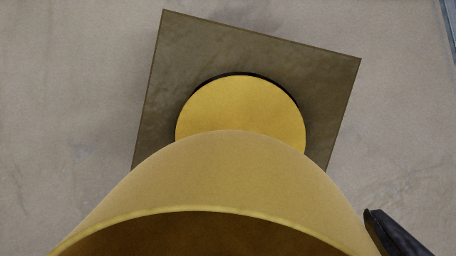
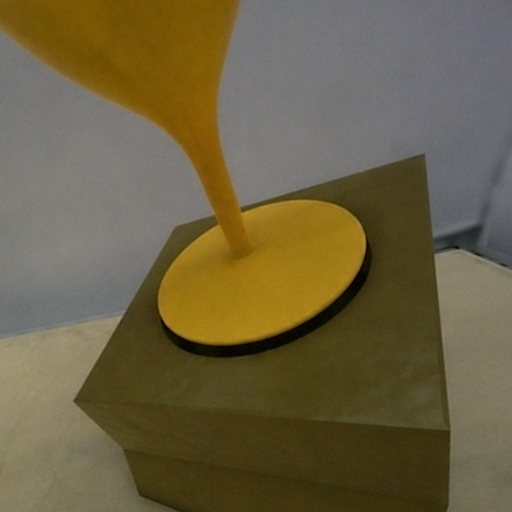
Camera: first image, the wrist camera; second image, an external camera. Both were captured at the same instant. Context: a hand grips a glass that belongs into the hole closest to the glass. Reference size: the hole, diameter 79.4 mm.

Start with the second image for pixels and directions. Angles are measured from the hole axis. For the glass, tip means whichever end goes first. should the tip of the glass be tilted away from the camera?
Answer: no
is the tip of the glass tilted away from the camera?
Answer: yes
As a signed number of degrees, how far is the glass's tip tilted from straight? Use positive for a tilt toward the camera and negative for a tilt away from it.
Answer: -4°
